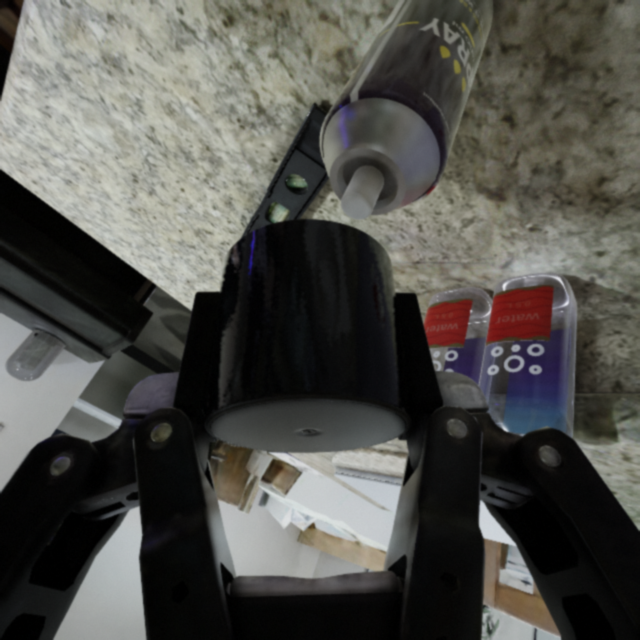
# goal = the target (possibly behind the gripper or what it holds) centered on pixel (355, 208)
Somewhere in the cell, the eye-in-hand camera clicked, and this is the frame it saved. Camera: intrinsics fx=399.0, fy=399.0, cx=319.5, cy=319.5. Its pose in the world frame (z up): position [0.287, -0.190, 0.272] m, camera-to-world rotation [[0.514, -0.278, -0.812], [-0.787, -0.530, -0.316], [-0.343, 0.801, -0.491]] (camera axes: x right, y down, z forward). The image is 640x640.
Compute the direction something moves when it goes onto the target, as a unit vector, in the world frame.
[0.00, 0.00, -1.00]
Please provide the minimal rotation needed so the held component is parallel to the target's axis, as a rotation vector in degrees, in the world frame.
[-18, -10, 0]
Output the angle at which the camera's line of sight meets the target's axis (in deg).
44
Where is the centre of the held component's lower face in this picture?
(308,278)
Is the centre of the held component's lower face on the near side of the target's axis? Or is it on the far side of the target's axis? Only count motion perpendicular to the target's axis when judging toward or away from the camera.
near side
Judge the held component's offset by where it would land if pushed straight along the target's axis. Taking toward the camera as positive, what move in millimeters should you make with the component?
-2 mm
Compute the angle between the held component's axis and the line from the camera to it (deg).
54
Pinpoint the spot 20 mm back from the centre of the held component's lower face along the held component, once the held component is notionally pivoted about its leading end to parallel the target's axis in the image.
(283,331)
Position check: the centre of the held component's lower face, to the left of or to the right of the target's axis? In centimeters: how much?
0.5 cm left
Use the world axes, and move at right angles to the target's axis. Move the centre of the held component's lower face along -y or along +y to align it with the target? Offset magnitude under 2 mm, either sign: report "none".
-y
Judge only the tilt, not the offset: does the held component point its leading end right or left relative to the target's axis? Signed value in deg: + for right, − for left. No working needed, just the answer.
-21
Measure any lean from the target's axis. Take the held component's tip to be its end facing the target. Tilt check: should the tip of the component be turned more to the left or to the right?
right
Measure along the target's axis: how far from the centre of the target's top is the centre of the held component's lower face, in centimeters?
3.8 cm
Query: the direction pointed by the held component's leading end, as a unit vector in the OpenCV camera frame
[-0.02, -0.86, 0.50]
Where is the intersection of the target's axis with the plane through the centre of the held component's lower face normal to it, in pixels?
(319,287)
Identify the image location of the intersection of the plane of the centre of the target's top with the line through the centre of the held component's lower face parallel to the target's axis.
(345,199)
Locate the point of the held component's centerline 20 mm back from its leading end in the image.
(308,335)
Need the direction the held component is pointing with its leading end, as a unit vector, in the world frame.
[-0.18, 0.31, -0.93]
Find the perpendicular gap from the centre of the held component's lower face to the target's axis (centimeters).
0.5
